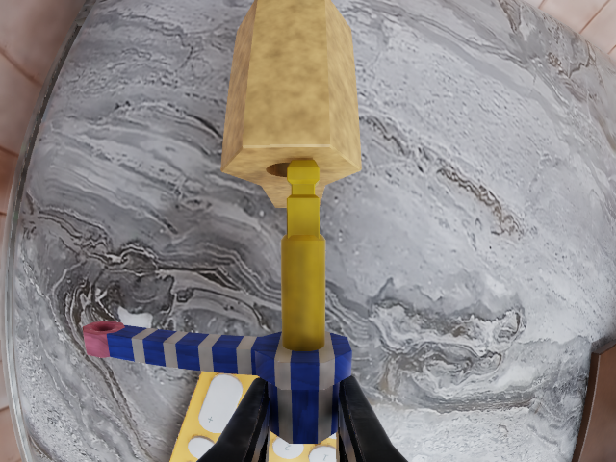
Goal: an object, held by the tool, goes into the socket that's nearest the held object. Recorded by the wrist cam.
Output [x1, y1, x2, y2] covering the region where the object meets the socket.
[200, 80, 470, 350]
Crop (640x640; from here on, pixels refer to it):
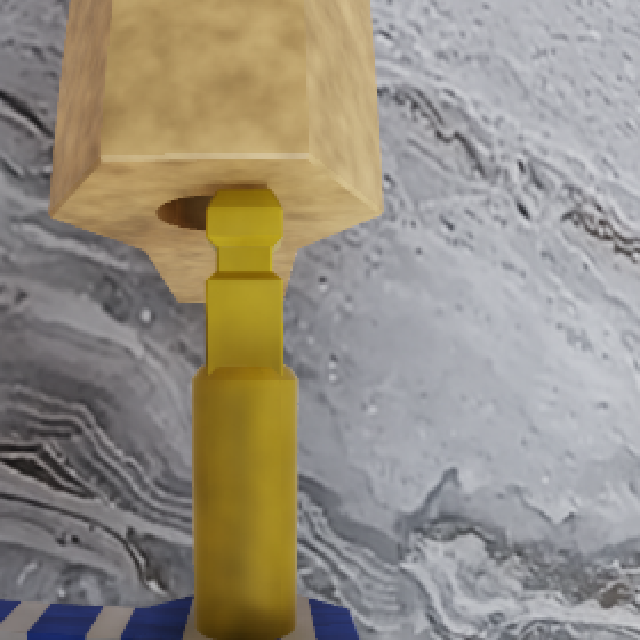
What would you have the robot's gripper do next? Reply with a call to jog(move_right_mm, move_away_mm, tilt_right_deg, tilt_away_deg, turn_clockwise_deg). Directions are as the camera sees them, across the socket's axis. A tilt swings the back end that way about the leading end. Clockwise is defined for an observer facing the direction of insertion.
jog(-3.8, 10.3, 0, -7, 0)
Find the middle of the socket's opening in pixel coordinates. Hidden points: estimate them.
[213, 214]
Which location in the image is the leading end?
[244, 194]
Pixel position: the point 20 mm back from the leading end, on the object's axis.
[244, 368]
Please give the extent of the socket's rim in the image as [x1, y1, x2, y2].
[156, 195, 271, 230]
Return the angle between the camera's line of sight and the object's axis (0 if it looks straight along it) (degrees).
77 degrees
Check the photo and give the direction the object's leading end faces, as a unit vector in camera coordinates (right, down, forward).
[0.00, -1.00, 0.00]
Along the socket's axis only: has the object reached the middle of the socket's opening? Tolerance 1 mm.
yes
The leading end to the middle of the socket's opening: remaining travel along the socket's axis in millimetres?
0.9 mm
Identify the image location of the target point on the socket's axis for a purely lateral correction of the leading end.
[213, 220]
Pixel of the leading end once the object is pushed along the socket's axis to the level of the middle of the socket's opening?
[244, 187]
